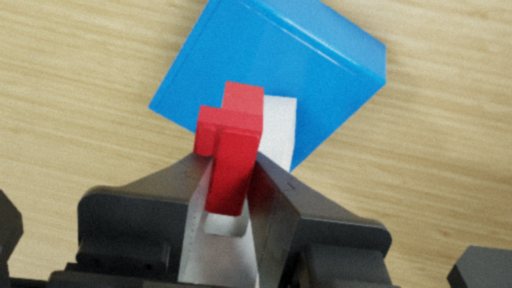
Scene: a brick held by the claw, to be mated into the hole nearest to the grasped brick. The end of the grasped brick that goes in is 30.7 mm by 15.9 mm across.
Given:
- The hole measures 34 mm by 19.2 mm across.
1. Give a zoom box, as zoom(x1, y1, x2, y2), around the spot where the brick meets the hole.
zoom(110, 48, 350, 288)
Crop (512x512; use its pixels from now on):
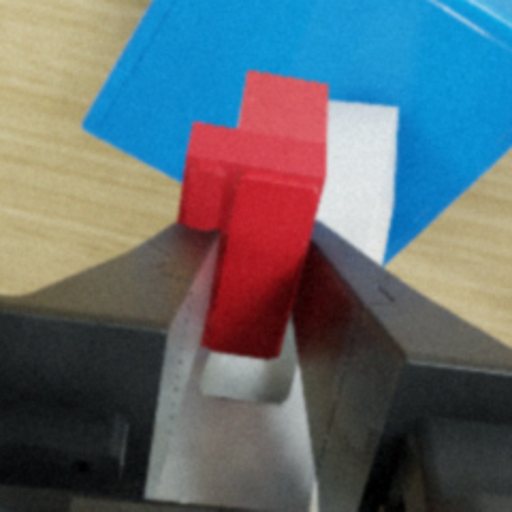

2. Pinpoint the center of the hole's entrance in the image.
(260, 337)

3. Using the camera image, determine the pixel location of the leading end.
(245, 304)

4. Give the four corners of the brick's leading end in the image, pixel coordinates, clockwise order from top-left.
(215, 248), (285, 259), (278, 366), (199, 354)

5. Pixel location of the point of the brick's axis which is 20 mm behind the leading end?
(260, 235)

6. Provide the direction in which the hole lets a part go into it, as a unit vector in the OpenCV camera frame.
[0.02, 0.76, 0.65]

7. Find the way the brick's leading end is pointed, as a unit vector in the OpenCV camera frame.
[-0.19, 0.74, 0.64]

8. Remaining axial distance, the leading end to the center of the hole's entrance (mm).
10.5 mm

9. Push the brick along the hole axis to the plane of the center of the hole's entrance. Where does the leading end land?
(248, 337)

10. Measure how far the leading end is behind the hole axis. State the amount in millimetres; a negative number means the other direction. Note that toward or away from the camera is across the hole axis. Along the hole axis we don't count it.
0.3

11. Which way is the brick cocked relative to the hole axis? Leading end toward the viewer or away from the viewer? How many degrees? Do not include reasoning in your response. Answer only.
1.4° away

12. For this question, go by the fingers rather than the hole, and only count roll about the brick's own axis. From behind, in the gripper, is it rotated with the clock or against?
with

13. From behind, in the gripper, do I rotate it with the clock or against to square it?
against

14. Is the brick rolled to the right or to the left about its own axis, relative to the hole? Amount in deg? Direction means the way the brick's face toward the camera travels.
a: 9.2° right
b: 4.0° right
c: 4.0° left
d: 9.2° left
a

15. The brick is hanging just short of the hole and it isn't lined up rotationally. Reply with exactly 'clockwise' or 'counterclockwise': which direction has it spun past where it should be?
counterclockwise

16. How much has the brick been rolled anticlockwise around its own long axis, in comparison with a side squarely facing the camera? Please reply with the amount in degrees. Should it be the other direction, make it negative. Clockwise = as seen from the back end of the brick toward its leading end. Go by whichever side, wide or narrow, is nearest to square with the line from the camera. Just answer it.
4.2
